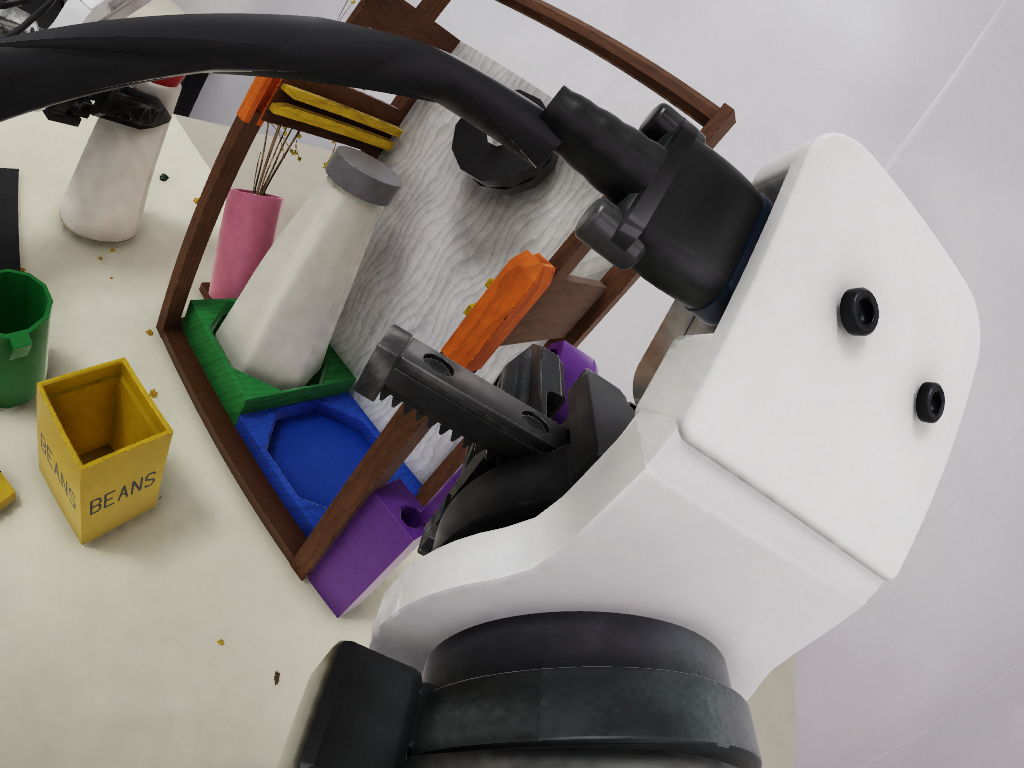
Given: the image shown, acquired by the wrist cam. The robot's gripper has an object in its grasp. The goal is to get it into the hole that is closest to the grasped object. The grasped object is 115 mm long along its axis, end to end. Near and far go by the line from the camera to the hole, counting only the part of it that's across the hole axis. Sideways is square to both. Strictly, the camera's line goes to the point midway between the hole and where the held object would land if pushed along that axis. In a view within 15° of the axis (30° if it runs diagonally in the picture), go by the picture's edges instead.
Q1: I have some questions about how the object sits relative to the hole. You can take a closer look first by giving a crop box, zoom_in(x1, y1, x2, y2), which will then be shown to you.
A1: zoom_in(380, 470, 480, 570)
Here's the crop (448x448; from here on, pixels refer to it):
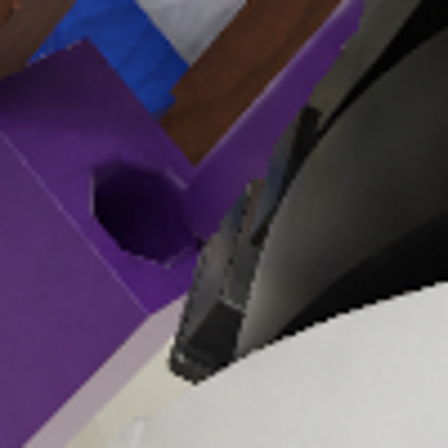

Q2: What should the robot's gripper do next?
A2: Tilt the object's top 13 deg away from the camera, pivoting on its lower end. Move the object 5.8 mm left and 2.8 mm toward the camera. Then slide it straight in.
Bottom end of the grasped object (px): (213, 217)
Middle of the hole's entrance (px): (147, 207)
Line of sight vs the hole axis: 47 deg
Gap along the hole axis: 2.8 mm
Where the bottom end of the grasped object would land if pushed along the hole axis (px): (200, 231)
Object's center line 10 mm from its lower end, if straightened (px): (263, 164)
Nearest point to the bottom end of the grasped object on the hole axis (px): (160, 193)
